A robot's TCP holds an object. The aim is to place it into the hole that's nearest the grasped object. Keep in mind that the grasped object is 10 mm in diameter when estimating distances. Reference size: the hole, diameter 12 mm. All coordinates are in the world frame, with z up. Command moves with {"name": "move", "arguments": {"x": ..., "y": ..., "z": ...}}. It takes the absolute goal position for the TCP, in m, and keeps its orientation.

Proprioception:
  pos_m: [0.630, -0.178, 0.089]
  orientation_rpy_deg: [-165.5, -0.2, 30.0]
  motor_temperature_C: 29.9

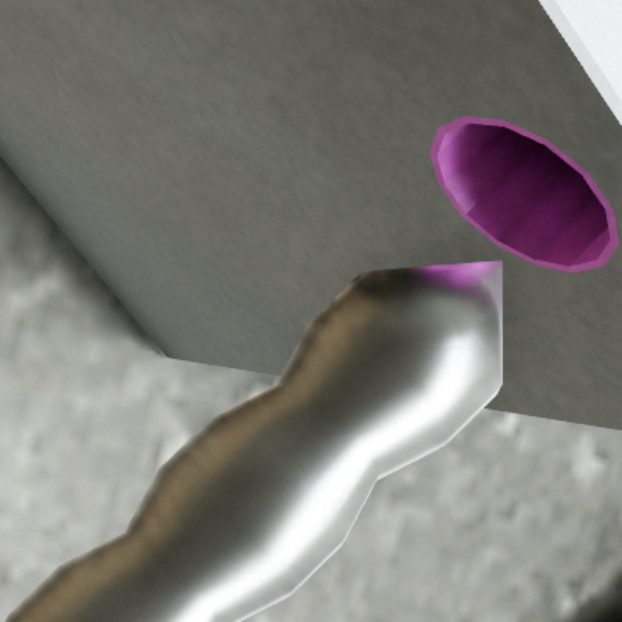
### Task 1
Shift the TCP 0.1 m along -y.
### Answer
{"name": "move", "arguments": {"x": 0.630, "y": -0.278, "z": 0.089}}
